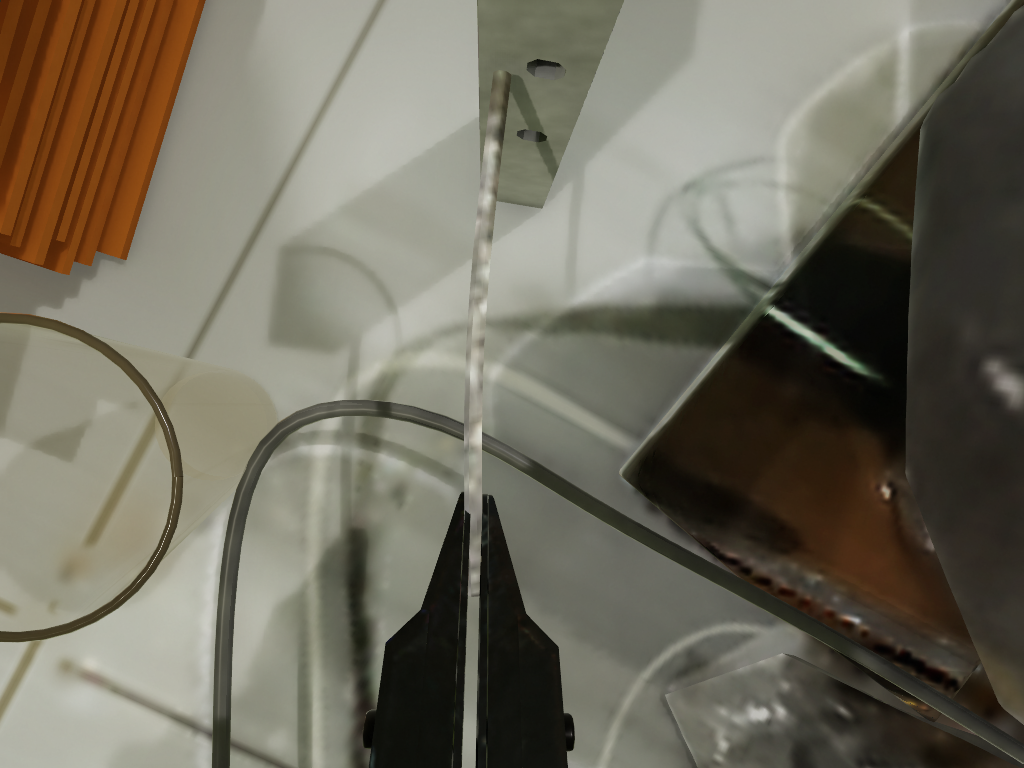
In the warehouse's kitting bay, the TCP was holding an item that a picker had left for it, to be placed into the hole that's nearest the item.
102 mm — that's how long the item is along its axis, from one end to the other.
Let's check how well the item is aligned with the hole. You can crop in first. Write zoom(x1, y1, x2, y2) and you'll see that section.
zoom(380, 20, 600, 240)
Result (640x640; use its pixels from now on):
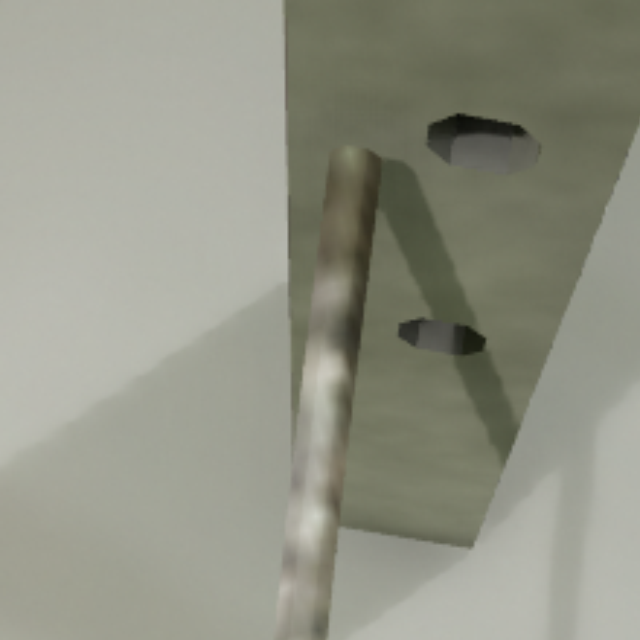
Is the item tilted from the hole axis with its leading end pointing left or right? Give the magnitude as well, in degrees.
Left, 6 degrees
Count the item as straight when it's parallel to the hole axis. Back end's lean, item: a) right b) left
a
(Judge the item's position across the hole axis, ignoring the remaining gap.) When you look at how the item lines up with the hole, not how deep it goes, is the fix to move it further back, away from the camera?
Yes
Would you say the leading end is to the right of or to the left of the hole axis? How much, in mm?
Left, 8.3 mm
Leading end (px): (355, 158)
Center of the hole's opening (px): (483, 145)
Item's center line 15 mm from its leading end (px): (344, 387)
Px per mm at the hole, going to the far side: 7.8
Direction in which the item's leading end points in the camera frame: [0.05, -1.00, -0.04]
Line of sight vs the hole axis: 63 degrees
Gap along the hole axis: 3.0 mm
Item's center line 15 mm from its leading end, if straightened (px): (322, 384)
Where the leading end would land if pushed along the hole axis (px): (362, 111)
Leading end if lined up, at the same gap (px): (476, 190)
